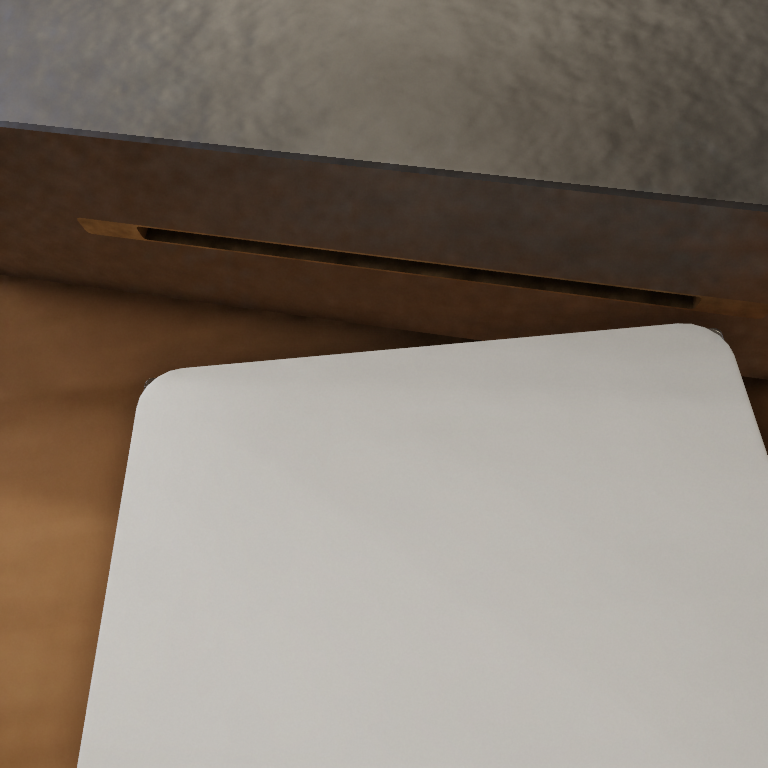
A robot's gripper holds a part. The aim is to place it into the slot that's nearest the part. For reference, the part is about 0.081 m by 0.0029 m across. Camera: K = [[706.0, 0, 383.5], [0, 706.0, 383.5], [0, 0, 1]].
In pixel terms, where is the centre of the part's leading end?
(422, 350)
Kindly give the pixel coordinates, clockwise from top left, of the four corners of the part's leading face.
(161, 368), (700, 319), (694, 331), (169, 378)
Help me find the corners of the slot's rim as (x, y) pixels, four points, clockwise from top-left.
(135, 226), (703, 297), (694, 309), (143, 239)
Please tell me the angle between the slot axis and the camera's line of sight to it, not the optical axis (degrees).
60
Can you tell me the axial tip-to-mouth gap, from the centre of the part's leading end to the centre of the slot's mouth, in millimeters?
11.9
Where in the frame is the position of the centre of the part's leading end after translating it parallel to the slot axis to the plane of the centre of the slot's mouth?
(435, 276)
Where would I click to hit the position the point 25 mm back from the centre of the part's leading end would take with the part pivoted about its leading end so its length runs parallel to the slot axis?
(392, 527)
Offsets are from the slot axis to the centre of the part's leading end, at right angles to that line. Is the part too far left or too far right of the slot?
right
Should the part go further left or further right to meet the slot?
left
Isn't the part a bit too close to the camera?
No
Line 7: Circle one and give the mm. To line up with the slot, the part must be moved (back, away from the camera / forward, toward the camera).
Forward, toward the camera, 1.5 mm
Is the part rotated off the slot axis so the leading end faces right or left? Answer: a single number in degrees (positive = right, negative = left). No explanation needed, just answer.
-11
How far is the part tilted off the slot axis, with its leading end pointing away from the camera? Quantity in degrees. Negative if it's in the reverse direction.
+11
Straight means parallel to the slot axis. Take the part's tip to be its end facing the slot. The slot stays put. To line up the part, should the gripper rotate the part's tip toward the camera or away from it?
Rotate the tip 11° toward the camera.
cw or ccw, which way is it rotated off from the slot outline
ccw
